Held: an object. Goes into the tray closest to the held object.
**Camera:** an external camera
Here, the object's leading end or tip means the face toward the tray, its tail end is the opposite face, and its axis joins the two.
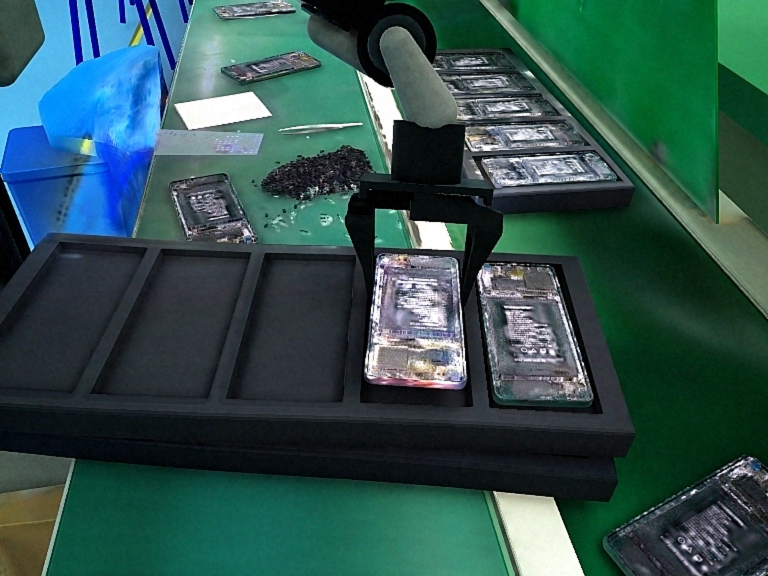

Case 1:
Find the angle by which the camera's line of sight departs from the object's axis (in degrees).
52
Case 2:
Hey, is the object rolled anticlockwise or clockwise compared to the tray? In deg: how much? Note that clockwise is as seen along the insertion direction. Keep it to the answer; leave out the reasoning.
1 degree clockwise
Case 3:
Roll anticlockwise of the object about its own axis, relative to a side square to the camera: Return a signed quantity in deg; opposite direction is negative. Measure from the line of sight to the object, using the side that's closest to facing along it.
3
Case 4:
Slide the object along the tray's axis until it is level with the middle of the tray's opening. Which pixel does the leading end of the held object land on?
(415, 322)
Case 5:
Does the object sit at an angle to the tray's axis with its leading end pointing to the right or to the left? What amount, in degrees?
0 degrees
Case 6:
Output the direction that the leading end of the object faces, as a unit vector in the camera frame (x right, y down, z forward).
[-0.04, 0.81, 0.59]
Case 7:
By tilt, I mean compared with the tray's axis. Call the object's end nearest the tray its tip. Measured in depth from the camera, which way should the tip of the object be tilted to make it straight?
Away from the camera
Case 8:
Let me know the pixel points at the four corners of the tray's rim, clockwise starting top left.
(369, 255), (459, 260), (474, 408), (358, 402)
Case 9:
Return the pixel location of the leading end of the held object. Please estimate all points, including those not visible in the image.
(416, 316)
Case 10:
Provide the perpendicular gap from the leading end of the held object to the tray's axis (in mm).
0.2
